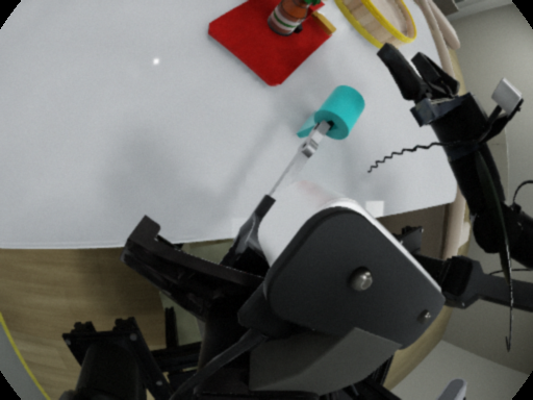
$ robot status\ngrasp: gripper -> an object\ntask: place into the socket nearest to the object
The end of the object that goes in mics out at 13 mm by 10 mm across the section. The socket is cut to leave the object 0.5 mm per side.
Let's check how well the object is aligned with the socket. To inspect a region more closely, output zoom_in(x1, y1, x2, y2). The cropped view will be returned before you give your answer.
zoom_in(250, 60, 360, 170)
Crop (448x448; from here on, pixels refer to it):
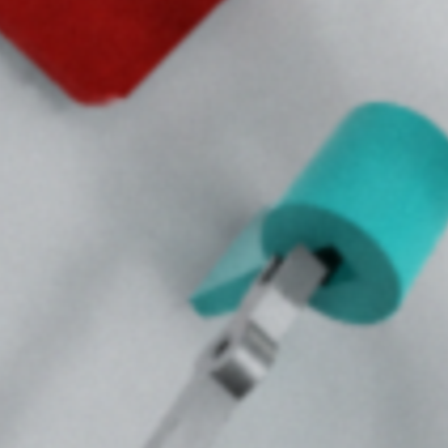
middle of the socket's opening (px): (328, 267)
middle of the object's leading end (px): (301, 261)
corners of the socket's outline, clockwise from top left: (297, 256), (333, 244), (360, 277), (324, 288)
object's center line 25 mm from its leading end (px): (251, 334)
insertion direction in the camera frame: [0.58, -0.79, 0.20]
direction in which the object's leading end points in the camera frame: [0.57, -0.82, 0.10]
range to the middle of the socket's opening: 22.9 cm
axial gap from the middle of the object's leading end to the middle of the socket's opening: 2.1 mm
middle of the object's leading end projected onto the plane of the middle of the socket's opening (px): (304, 256)
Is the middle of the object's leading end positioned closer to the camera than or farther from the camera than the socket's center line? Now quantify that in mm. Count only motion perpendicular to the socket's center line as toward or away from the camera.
2.1 mm farther
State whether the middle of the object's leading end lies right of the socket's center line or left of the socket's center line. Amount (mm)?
6.4 mm left
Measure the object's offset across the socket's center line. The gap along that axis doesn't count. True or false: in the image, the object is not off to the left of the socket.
False
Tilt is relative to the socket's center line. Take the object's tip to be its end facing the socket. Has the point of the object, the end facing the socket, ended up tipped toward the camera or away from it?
Toward the camera
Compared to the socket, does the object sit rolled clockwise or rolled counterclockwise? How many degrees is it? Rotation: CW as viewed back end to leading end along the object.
Can't tell exactly from this view: probably between 13° clockwise and 20° counterclockwise. A closer look or another angle would help.
